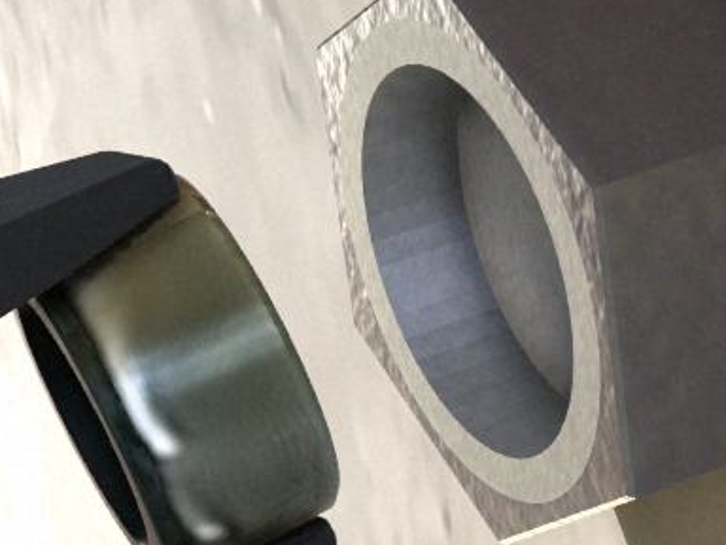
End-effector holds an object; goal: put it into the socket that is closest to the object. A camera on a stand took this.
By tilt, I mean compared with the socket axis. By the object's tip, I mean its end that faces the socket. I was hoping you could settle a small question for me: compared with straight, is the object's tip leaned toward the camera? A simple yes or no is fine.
Yes
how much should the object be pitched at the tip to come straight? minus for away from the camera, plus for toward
-11.1°
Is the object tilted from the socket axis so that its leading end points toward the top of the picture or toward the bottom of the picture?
Up
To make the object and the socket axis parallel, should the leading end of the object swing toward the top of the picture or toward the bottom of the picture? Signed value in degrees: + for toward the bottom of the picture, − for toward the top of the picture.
8.5
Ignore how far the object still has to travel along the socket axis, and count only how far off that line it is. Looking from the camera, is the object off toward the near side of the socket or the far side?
Far side
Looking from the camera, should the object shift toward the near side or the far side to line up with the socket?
Near side
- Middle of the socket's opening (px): (462, 262)
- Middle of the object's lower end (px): (252, 334)
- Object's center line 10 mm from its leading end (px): (157, 383)
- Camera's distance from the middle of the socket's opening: 31.5 cm
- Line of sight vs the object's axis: 79.8°
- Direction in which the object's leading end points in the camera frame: [0.88, -0.44, 0.18]
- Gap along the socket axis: 0.018 m
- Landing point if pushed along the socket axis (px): (417, 279)
